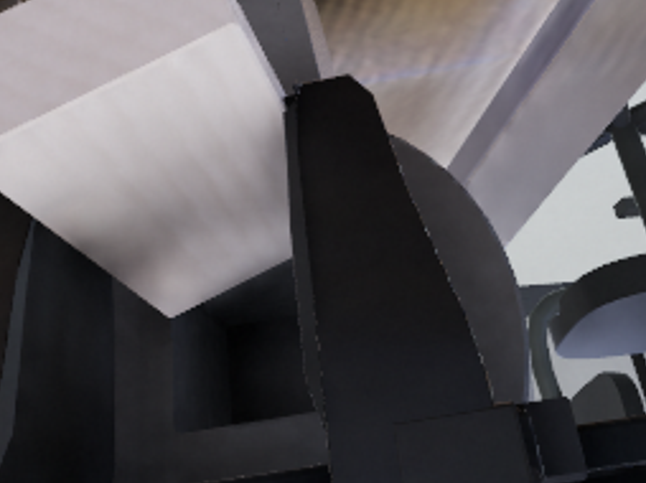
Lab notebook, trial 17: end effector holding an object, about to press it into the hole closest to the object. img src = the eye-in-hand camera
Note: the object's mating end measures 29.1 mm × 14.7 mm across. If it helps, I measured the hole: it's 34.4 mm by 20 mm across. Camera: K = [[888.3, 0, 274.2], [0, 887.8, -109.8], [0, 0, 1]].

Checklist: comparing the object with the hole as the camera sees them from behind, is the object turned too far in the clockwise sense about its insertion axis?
No
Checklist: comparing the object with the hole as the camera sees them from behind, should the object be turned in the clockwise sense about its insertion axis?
Yes
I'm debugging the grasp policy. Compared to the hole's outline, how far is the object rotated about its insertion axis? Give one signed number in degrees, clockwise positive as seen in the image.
-16.2°
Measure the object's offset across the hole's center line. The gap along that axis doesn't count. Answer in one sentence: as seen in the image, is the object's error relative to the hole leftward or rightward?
Its error is leftward.
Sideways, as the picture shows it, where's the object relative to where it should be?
Too far left
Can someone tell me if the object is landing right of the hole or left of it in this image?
It's landing left of it.
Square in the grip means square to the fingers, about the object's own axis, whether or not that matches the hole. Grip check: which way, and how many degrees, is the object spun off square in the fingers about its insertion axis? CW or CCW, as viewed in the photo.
CCW 16.2°
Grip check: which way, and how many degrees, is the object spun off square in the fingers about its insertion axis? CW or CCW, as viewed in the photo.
CCW 16.2°
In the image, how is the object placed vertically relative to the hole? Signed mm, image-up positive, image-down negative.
+14.3 mm
